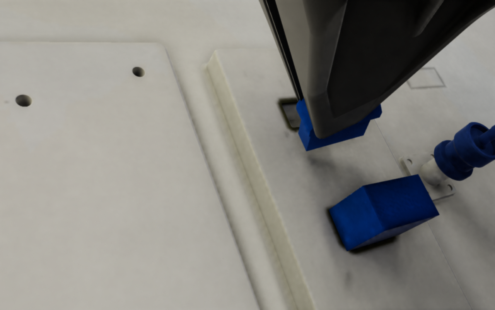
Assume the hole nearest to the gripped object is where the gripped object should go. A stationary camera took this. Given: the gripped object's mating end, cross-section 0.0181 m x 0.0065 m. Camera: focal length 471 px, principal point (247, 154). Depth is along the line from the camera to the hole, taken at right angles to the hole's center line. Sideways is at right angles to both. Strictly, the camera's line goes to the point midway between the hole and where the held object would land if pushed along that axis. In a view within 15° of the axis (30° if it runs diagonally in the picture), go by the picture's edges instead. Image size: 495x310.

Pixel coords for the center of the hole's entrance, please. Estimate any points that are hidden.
(312, 112)

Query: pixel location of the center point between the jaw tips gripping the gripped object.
(330, 108)

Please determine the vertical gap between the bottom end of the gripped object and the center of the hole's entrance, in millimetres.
7.9 mm

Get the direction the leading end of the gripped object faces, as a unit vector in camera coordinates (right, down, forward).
[-0.04, 0.53, 0.85]

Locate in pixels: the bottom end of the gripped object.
(331, 134)

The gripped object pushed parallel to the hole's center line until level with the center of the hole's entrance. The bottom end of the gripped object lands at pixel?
(316, 148)

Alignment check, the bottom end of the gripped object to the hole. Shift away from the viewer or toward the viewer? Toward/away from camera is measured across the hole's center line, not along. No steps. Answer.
Away

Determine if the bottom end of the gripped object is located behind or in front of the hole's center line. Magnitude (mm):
In front, 9.9 mm

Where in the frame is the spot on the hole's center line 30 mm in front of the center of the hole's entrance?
(372, 48)

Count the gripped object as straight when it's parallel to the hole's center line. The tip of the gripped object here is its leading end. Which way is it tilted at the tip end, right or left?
right

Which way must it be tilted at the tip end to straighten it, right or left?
left
